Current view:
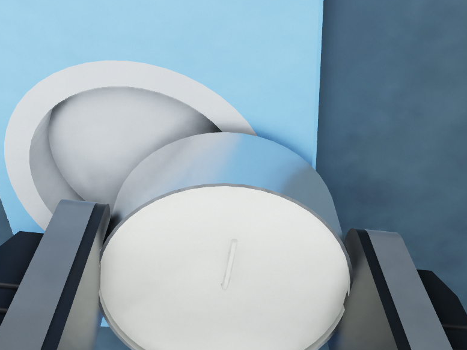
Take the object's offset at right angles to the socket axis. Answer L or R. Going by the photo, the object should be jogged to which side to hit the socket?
L
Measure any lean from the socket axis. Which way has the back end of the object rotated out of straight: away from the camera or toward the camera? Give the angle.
Toward the camera, 8.0°
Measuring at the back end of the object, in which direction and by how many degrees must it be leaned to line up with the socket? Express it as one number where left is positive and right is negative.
+5.1°
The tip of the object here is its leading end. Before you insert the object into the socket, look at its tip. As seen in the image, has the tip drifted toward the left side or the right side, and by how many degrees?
The left side, 5.1 degrees
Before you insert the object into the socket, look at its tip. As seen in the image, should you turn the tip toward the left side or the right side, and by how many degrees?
The right side, 5.1 degrees
